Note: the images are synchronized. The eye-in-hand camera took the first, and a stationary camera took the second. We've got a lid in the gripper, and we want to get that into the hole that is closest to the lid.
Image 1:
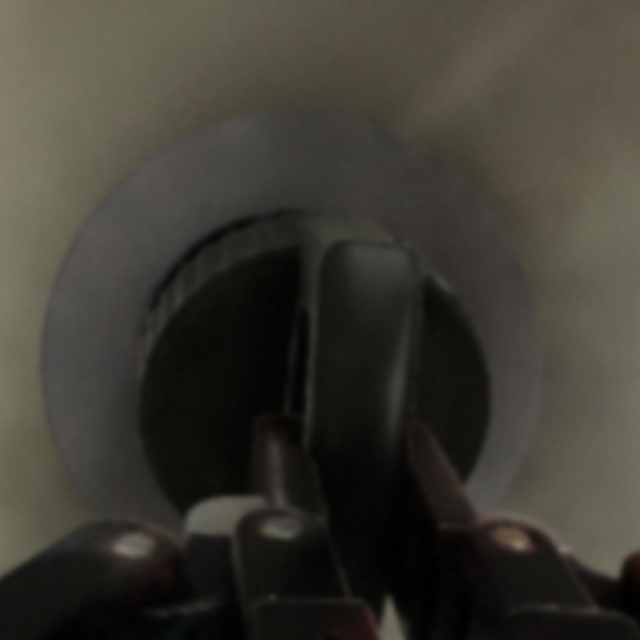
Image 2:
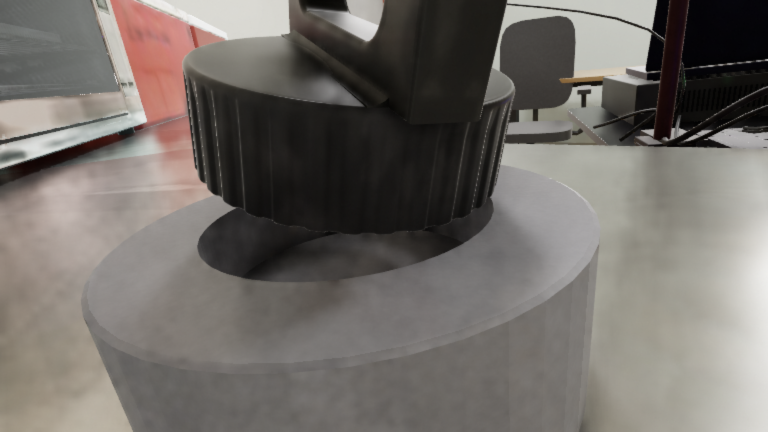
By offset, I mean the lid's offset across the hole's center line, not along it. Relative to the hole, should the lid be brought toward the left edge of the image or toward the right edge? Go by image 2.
It should be brought toward the left edge.

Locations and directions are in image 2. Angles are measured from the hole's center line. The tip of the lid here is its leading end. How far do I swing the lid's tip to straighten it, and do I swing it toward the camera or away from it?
12°, toward the camera

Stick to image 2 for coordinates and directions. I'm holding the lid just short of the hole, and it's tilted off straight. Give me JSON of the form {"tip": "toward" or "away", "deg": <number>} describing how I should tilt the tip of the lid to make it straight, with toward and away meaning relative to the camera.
{"tip": "toward", "deg": 12}

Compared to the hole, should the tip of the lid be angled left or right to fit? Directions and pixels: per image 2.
Right.

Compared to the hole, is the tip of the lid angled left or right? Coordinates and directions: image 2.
Left.

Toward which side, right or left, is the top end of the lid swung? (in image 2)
right

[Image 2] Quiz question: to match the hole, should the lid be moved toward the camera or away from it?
Toward it
